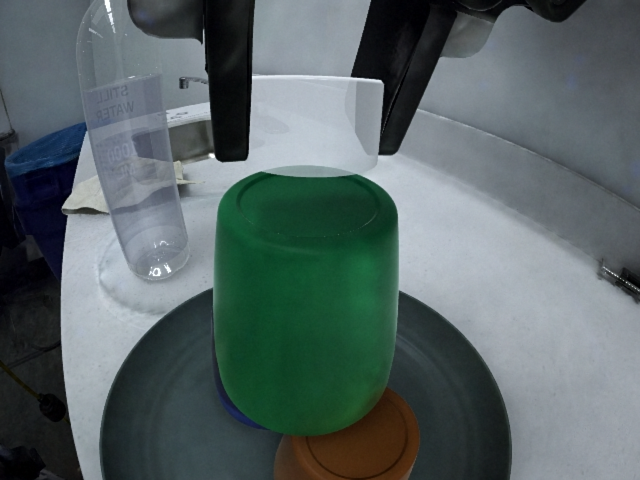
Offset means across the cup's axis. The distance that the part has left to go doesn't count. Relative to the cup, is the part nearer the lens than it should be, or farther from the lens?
Nearer

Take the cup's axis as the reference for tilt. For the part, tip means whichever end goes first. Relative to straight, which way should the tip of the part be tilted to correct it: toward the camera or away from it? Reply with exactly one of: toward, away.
away
